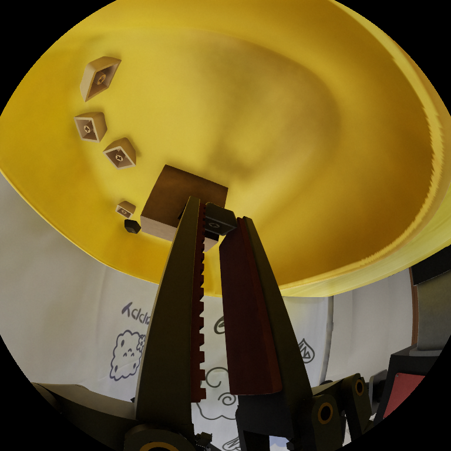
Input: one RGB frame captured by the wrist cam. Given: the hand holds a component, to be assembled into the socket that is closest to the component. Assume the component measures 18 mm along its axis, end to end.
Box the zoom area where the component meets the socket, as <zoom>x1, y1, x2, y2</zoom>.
<zoom>140, 170, 240, 270</zoom>
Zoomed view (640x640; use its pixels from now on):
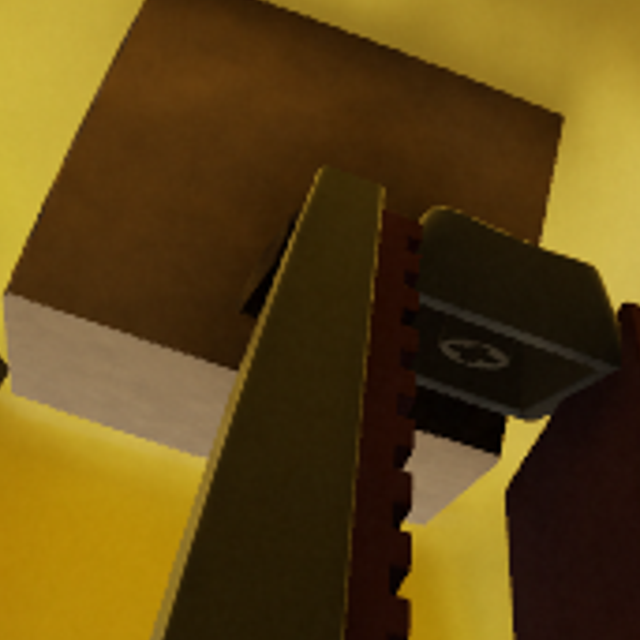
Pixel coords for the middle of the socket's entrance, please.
(360, 290)
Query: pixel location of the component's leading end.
(447, 336)
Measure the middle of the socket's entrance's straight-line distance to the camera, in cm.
9.5 cm
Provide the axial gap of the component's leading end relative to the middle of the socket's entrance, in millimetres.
3.8 mm
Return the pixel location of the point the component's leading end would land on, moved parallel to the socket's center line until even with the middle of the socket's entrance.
(433, 354)
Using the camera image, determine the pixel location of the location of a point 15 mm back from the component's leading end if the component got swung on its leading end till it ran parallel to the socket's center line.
(514, 252)
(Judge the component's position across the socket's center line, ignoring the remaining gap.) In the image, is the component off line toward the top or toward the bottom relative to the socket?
Toward the bottom
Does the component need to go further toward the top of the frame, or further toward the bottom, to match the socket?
Further toward the top
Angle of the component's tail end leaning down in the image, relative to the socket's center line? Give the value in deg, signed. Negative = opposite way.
+10
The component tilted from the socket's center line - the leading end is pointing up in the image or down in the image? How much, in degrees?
up, 10 degrees
